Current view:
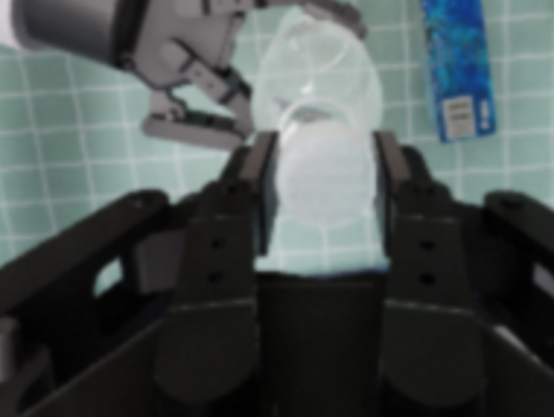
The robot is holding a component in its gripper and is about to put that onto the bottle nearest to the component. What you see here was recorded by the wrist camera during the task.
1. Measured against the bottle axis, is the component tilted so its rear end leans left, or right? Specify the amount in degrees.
left, 1 degree
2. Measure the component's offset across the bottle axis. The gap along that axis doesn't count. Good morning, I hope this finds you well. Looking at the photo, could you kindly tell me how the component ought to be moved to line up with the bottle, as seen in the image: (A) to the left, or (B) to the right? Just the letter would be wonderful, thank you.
A
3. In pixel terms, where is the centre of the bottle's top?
[317, 149]
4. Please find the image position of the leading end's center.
[325, 164]
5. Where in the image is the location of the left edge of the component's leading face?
[278, 165]
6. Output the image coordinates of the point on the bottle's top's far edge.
[318, 183]
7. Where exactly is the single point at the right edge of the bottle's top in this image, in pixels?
[355, 148]
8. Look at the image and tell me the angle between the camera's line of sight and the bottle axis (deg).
24 degrees
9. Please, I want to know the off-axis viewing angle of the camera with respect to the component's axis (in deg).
25 degrees
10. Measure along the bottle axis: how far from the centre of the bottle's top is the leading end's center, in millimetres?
Hard to tell at this size: roughly 5 to 24 mm. A closer look would settle it.
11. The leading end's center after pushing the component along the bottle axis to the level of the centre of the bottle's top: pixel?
[325, 143]
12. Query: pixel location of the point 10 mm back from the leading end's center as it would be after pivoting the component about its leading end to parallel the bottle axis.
[326, 179]
